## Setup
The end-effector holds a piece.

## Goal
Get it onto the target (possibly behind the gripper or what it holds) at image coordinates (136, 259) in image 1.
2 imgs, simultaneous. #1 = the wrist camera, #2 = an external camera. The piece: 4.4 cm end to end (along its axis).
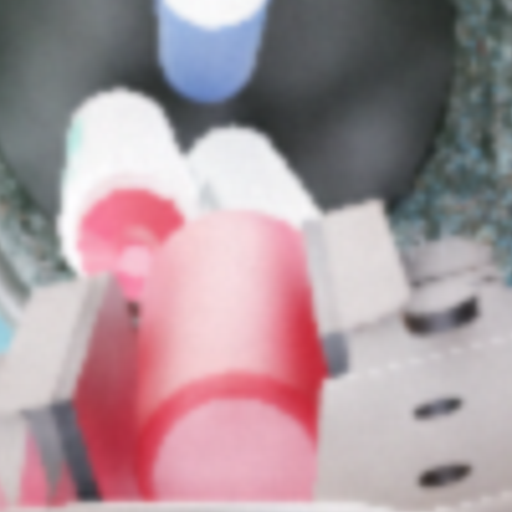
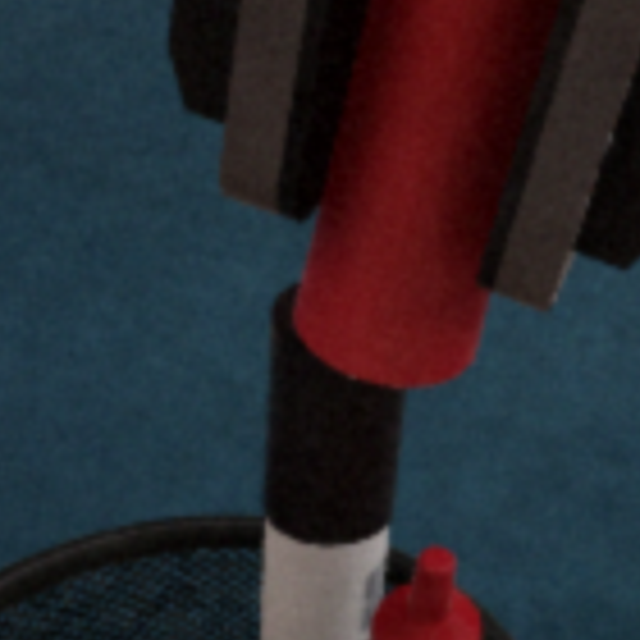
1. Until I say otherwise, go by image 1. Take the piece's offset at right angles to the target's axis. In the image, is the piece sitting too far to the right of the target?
Yes

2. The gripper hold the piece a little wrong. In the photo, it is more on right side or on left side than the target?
Right side

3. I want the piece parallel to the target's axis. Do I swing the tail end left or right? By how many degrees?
Right, 6°

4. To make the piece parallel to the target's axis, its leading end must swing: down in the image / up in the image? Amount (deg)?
Down, 7°

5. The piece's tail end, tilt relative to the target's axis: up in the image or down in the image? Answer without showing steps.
Down

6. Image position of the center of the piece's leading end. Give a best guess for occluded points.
(238, 302)

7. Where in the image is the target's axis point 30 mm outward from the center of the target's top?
(155, 308)

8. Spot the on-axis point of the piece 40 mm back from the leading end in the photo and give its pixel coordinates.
(236, 455)

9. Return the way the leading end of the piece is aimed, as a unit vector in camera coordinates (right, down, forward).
[0.06, -0.12, 0.99]

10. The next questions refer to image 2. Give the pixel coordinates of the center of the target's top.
(436, 558)

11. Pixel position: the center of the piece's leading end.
(386, 330)

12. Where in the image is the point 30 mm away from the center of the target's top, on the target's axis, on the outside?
(457, 341)

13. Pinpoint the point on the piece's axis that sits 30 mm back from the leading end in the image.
(456, 46)

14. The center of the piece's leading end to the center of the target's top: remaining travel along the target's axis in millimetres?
27.6 mm

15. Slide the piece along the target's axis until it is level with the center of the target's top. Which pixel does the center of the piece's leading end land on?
(376, 529)

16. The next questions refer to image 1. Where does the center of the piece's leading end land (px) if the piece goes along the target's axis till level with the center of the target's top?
(210, 258)
